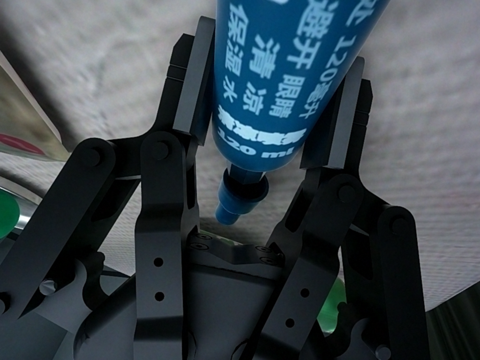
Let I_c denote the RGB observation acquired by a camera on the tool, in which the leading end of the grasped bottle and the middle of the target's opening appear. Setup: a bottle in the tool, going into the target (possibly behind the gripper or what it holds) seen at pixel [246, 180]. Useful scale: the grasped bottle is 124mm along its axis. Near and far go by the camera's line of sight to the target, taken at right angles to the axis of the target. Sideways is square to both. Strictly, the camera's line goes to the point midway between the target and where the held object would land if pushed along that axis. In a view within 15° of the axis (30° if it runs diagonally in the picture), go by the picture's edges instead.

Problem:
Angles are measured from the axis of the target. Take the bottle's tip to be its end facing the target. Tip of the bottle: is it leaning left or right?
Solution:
Right.
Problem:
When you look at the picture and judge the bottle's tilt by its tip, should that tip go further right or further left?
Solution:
The tip should go further left.
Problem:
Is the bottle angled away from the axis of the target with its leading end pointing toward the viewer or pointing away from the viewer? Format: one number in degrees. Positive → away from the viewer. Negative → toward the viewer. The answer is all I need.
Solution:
9
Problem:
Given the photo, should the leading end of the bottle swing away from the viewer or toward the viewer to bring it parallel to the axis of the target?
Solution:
toward
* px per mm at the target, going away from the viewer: 1.3
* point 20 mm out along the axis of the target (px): [260, 159]
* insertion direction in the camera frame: [-0.31, 0.55, 0.77]
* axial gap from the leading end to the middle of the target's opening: 9 mm
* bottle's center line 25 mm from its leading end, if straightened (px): [264, 134]
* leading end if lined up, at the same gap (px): [252, 172]
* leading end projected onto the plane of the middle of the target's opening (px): [241, 176]
